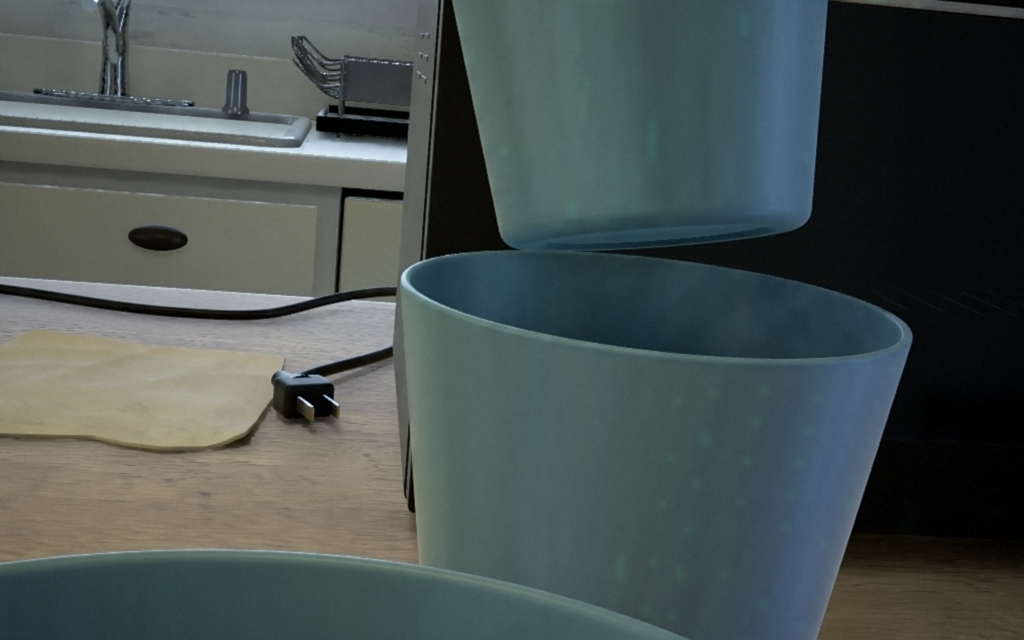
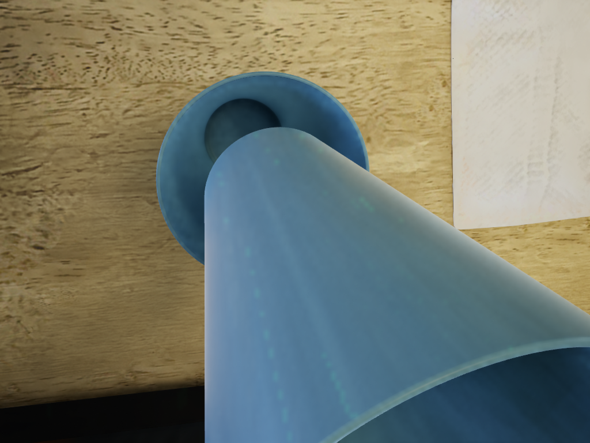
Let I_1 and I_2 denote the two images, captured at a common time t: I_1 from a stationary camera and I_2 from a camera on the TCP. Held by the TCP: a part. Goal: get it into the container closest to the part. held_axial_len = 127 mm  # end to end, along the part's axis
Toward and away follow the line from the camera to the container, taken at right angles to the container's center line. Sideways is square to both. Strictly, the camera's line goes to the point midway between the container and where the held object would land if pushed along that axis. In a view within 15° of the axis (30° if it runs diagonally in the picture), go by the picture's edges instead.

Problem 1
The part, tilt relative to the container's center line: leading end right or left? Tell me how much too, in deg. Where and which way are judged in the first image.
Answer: right, 10.3 deg

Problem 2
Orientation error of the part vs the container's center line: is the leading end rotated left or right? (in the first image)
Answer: right

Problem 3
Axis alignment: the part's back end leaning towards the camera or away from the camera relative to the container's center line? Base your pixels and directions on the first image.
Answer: away

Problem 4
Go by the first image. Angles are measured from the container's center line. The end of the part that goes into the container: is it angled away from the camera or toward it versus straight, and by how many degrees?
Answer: Toward the camera, 11.9°

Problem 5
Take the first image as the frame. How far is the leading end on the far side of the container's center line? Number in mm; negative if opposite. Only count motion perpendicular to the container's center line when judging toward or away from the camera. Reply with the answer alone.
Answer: 0
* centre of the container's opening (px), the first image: (652, 296)
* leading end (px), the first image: (654, 238)
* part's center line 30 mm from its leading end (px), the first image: (643, 65)
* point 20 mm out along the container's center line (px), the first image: (665, 181)
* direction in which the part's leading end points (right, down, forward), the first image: [0.06, 1.00, -0.01]
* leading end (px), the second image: (272, 189)
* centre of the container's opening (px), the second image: (266, 183)
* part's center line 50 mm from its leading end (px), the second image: (313, 265)
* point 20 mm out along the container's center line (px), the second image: (273, 196)
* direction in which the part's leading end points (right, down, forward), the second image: [-0.29, -0.52, 0.80]
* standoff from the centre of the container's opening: 10 mm
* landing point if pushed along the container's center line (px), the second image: (268, 183)
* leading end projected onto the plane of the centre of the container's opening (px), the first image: (647, 295)

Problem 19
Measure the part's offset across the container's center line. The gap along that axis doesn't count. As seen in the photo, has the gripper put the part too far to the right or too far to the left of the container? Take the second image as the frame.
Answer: It has put it too far to the right.
